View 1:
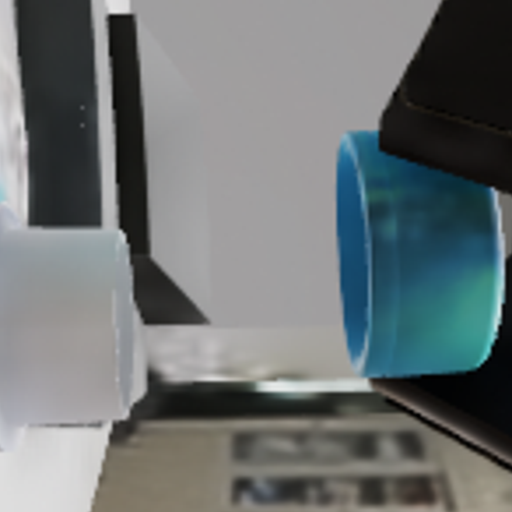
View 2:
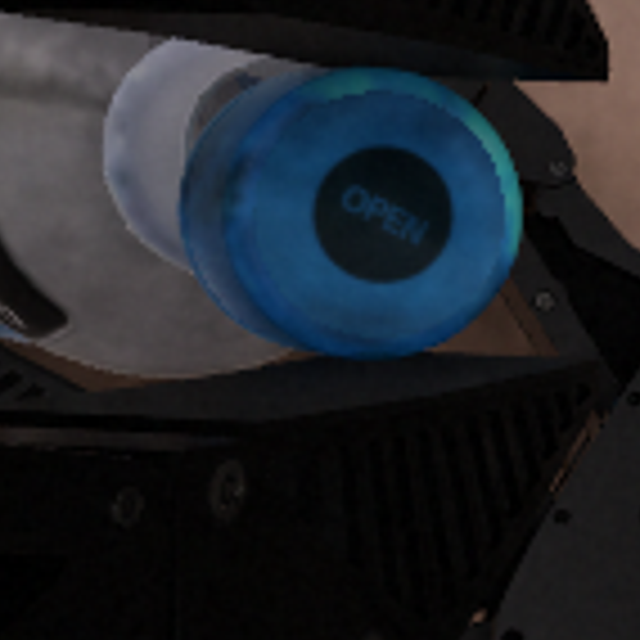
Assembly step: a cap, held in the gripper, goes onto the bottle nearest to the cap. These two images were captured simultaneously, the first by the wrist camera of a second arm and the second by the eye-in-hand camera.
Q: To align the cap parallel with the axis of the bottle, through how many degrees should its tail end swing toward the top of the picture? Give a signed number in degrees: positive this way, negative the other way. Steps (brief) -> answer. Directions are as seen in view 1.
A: Leading end at [352, 254]
10 mm back along its center line: [424, 251]
If it were straight, that would be at [424, 253]
The difference has a component of 1.5 px toward the top of the picture
At about 7.98 px/mm, that's 1.5 / 7.98 = 0.2 mm
Its tail end leans asin(0.2 / 10) = 1° that way, so its leading end points toward the bottom of the picture
Answer: -1

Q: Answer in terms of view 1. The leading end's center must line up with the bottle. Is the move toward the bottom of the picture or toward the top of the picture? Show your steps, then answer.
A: Leading end at [352, 254], bottle at [125, 324]
Gap along the axis ≈ 30.5 mm
Pushed straight on, it lands at [124, 261]
Its miss has a component of 63.0 px toward the top of the picture
Scale that way ≈ 7.7 px/mm
Offset = 63.0 / 7.7 = 8.2 mm
Answer: down

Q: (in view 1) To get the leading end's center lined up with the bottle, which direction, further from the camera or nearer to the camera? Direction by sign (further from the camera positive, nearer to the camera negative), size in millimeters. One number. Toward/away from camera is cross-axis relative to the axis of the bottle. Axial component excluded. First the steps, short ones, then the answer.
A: View 1: leading end at [352, 254], bottle at [125, 324]
View 2: leading end at [330, 210], bottle at [286, 152]
Let g be the gap along the axis, d the offset away from view 1's camera, and s the offset downward in view 1
s ≈ -8.2 mm
In view 1 it looks 30.4 mm out along the axis: 0.99 g + 0.1 d = 30.4
In view 2 it looks 4.0 mm out along the axis: 0.29 g - 0.78 d + 0.56 s = 4.0
Solving: g = 30.7 mm, d = 0.4 mm
Answer: -0.4

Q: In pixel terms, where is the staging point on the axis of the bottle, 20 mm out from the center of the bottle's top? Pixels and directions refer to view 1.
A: [275, 321]

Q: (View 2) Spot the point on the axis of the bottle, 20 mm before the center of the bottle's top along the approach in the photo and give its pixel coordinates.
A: [341, 150]

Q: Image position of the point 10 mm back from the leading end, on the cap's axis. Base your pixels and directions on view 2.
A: [361, 212]

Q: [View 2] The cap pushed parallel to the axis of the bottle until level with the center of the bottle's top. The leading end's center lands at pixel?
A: [246, 207]
